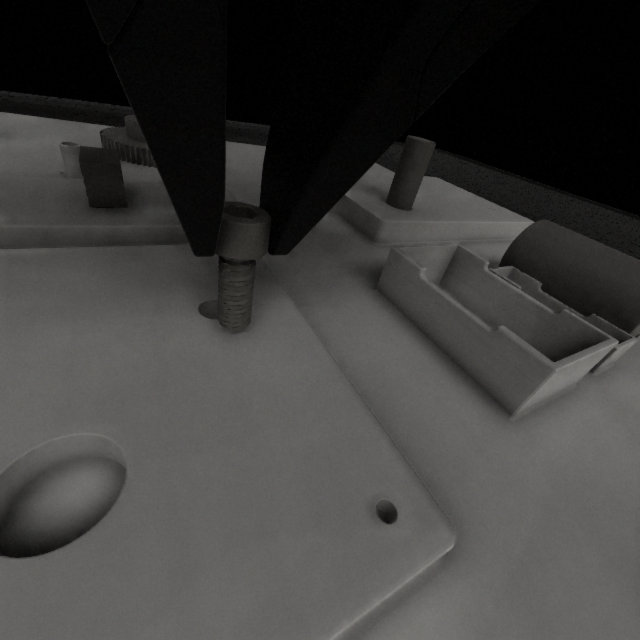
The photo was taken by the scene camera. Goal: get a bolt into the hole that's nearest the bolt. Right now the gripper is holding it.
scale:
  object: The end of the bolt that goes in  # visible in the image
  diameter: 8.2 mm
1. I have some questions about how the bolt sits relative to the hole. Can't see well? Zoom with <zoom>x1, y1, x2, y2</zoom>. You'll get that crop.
<zoom>120, 190, 330, 400</zoom>
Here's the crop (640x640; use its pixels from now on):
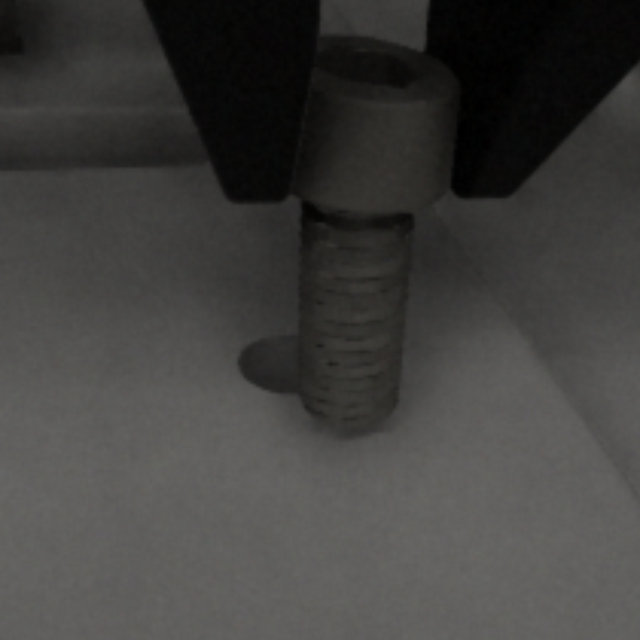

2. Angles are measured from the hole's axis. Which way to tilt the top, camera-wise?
Toward the camera.

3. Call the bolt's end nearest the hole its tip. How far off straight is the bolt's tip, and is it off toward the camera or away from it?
1.6°, toward the camera

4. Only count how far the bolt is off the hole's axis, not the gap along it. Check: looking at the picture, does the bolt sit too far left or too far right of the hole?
Too far right

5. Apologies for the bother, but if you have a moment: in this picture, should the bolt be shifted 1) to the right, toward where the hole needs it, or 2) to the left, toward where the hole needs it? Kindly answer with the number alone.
2

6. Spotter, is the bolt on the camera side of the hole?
Yes

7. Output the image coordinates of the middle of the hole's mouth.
(292, 361)

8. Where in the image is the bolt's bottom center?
(348, 397)

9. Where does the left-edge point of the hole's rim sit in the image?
(239, 359)

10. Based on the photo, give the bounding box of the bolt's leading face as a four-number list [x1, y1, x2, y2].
[297, 369, 397, 428]

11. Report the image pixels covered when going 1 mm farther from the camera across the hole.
6.7

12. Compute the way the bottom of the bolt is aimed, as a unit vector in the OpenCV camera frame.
[-0.20, 0.79, 0.57]

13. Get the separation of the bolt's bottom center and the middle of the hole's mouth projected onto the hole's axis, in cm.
0.23 cm

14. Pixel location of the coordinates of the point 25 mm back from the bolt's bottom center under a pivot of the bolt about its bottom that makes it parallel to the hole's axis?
(362, 115)

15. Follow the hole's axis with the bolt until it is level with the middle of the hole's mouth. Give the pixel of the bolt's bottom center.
(347, 418)

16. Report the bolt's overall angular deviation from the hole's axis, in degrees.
1.6°
